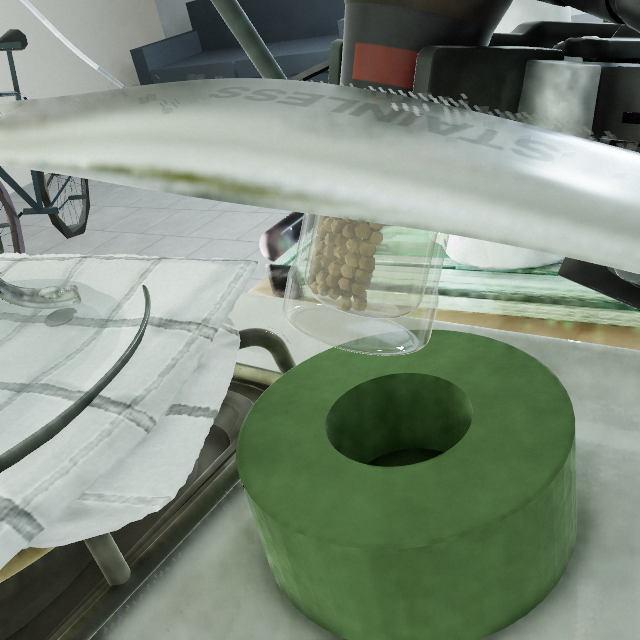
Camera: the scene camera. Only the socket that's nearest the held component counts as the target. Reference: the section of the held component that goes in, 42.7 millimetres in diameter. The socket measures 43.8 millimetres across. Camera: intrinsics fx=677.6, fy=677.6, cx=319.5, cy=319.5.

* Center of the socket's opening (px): x=397, y=415
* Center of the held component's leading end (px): x=354, y=328
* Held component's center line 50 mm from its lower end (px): x=391, y=151
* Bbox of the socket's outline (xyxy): [325, 373, 472, 466]
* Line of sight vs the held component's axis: 71.5 degrees
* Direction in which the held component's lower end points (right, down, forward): [-0.18, 0.93, 0.31]
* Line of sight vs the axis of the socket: 52.2 degrees
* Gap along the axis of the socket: 28 mm
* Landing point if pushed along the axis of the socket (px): x=370, y=407
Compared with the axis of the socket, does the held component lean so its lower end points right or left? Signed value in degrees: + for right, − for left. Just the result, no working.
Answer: -21.7
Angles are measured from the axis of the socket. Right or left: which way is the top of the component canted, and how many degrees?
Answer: Right, 21.7 degrees
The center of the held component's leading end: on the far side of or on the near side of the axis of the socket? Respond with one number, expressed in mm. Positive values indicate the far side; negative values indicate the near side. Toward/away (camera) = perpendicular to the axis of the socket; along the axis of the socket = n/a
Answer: 6
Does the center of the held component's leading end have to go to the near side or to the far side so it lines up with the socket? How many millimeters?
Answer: Near side, 6 mm
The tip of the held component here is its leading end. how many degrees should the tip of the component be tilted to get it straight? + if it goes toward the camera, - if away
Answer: -10.5°
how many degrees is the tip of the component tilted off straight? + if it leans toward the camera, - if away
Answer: +10.5°
